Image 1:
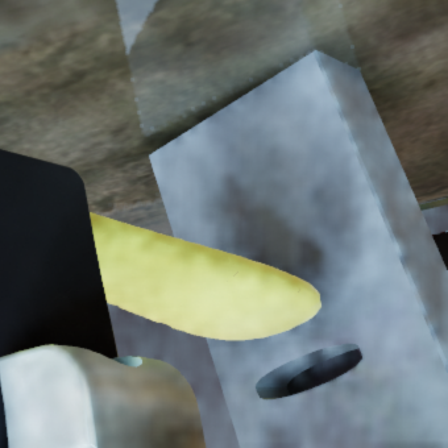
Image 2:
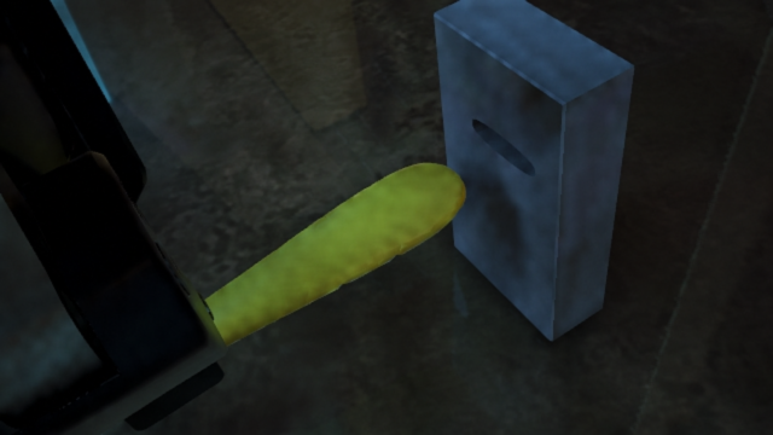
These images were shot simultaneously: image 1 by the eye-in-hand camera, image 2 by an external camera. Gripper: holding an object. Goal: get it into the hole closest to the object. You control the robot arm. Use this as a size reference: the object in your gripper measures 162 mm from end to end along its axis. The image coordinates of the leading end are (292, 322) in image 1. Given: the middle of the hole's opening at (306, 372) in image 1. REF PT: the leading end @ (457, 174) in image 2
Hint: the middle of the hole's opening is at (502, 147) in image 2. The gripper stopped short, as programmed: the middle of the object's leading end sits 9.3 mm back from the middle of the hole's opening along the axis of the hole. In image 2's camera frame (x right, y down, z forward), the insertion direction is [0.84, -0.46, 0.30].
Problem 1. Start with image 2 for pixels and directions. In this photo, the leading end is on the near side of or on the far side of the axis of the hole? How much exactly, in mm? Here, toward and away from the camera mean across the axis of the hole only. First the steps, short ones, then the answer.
Image 2: leading end at (457, 174), hole at (502, 147)
Image 1: leading end at (292, 322), hole at (306, 372)
Let g be the gap along the axis, d the offset away from image 2's camera, and s the offset downward in image 2
s ≈ 0.5 mm
In image 2 it looks 12.5 mm out along the axis: 0.89 g + 0.46 d = 12.5
In image 1 it looks -8.7 mm across the axis (down is positive): -0.93 d - 0.37 s = -8.7
Solving: g = 9.3 mm, d = 9.2 mm
Answer: Far side, 9.2 mm
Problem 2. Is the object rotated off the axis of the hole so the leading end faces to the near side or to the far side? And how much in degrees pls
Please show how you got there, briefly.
Leading end at (457, 174)
50 mm back along its center line: (279, 288)
If it were straight, that would be at (274, 275)
The difference has a component of 3.4 px to the far side
At about 0.62 px/mm, that's 3.4 / 0.62 = 5.5 mm
Its back end leans asin(5.5 / 50) = 6° that way, so its leading end points to the near side
Answer: Near side, 6 degrees
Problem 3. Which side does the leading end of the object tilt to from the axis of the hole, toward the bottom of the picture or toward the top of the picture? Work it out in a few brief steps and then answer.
Leading end at (457, 174)
50 mm back along its center line: (279, 288)
If it were straight, that would be at (274, 275)
The difference has a component of 14.8 px toward the bottom of the picture
At about 4.46 px/mm, that's 14.8 / 4.46 = 3.3 mm
Its back end leans asin(3.3 / 50) = 4° that way, so its leading end points toward the top of the picture
Answer: Up
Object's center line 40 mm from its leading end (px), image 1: (150, 277)
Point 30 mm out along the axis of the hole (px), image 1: (213, 370)
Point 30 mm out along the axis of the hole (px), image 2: (395, 206)
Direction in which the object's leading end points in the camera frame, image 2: [0.83, -0.53, 0.19]
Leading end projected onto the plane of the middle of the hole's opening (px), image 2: (488, 157)
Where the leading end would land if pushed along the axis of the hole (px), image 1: (319, 324)
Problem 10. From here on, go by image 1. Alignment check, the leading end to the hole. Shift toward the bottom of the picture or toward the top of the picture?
Down
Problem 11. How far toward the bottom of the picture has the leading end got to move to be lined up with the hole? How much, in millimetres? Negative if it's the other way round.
+8.9
